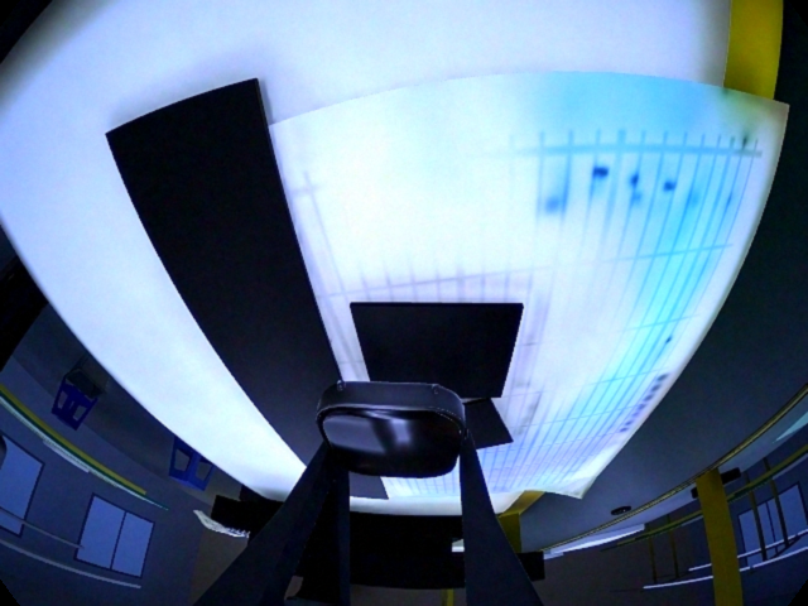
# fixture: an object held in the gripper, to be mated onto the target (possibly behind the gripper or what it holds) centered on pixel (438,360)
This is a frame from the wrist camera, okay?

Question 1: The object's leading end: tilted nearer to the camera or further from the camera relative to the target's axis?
Further
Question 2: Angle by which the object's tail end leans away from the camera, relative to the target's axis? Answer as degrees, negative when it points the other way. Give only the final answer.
-3
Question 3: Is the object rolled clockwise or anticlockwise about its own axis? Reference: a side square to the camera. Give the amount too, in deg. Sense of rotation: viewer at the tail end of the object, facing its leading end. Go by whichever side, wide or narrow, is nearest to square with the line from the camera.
5° anticlockwise
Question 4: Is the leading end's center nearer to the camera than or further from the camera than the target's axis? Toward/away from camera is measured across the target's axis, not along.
Further
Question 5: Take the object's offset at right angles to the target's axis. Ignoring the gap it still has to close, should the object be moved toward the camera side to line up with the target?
Yes
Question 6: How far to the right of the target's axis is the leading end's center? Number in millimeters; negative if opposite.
-13.7
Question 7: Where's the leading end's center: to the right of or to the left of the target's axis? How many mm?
13.7 mm left
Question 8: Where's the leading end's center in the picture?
(394, 418)
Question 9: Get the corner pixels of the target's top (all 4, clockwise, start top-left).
(348, 305), (530, 305), (501, 398), (371, 397)
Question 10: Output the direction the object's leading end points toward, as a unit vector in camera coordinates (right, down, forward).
[0.06, -0.65, 0.75]
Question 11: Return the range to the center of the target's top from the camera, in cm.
11.7 cm
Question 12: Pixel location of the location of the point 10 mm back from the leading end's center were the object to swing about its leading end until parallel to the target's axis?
(392, 447)
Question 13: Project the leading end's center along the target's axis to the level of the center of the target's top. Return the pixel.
(398, 365)
